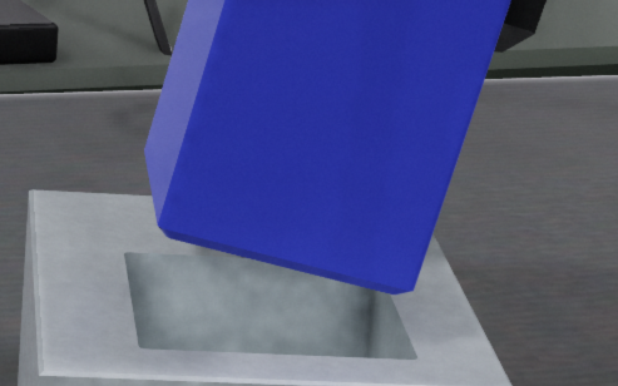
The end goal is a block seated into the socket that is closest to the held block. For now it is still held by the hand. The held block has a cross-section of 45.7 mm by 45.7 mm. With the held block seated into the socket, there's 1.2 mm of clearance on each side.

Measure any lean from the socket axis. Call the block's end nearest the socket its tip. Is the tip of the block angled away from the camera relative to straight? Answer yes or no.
no
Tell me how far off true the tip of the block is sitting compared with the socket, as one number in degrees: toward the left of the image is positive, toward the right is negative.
12°
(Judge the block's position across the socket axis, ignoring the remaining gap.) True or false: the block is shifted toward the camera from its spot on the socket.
False
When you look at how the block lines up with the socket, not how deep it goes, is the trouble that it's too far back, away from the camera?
Yes
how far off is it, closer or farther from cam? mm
farther, 2.5 mm
